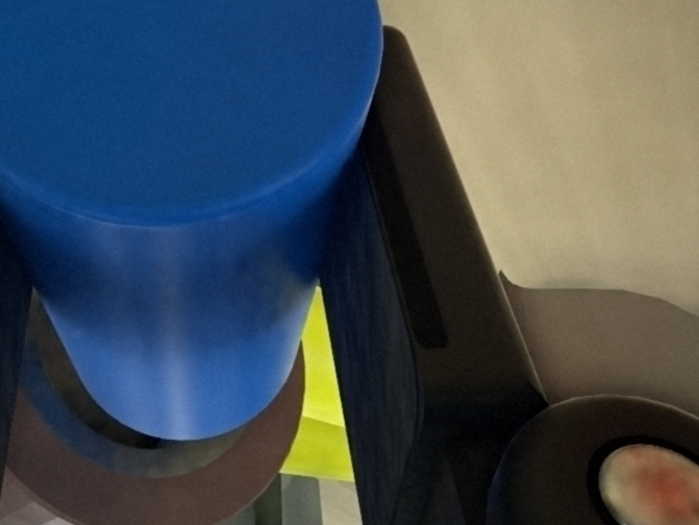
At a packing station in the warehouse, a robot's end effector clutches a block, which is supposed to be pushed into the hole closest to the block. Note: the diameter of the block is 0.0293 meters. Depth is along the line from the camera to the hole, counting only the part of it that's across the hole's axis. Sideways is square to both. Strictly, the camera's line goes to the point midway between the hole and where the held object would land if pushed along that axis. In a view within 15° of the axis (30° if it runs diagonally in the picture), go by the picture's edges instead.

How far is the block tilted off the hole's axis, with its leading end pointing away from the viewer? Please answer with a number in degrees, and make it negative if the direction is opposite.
22

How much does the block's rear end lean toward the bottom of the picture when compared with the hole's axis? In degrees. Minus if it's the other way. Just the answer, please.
-17
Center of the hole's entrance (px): [144, 335]
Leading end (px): [183, 326]
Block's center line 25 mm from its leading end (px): [176, 245]
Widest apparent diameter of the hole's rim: 225 px
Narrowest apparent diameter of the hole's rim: 194 px
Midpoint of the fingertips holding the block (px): [168, 124]
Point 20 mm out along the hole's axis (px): [210, 284]
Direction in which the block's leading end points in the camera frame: [0.05, 0.45, 0.89]
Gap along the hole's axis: 11.1 mm
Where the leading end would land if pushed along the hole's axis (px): [148, 351]
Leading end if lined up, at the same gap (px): [178, 309]
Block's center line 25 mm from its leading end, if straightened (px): [288, 250]
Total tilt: 28°
